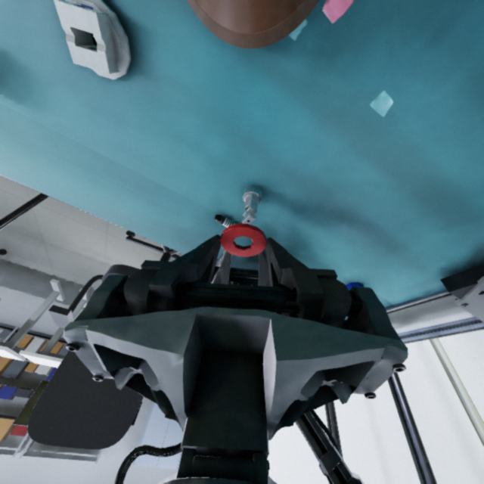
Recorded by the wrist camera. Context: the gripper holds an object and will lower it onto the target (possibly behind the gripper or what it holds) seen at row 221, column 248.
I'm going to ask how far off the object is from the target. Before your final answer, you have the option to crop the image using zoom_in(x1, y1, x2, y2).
zoom_in(190, 190, 290, 290)
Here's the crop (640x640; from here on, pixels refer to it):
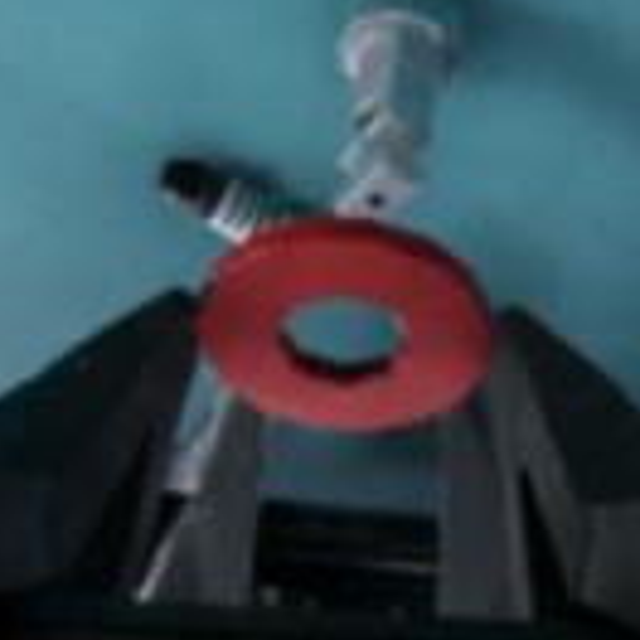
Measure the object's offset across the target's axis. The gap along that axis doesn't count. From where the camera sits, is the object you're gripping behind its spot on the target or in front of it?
Behind
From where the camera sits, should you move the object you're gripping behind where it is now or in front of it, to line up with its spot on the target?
In front
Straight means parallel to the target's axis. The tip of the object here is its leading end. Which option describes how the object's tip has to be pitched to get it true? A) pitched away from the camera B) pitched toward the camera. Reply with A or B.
A
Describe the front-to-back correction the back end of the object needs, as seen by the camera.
Leaning toward the camera
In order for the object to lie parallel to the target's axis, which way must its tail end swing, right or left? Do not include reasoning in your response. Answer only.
Left
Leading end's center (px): (344, 319)
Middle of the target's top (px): (376, 200)
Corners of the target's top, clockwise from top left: (333, 212), (383, 163), (421, 189), (370, 235)
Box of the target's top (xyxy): [333, 163, 421, 235]
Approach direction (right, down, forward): [0.12, -0.72, 0.68]
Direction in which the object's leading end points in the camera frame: [0.07, -0.76, 0.64]
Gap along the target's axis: 25.1 mm
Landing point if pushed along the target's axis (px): (362, 209)
